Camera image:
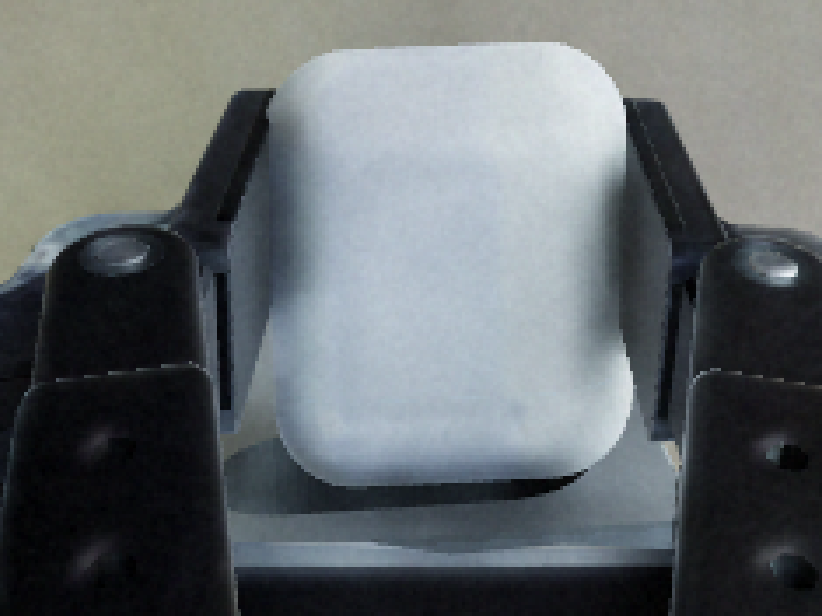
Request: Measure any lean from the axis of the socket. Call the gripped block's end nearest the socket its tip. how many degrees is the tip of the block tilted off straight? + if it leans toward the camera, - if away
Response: -9°
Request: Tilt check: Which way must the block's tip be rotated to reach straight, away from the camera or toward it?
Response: The tip must be rotated 9° toward the camera.
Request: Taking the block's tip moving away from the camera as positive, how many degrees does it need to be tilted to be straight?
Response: -9°
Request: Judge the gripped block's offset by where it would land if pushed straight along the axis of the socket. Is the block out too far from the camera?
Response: No
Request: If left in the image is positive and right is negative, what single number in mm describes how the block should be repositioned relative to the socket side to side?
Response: +6 mm
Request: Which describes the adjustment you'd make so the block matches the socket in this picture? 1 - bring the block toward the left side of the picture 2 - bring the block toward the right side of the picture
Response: 1
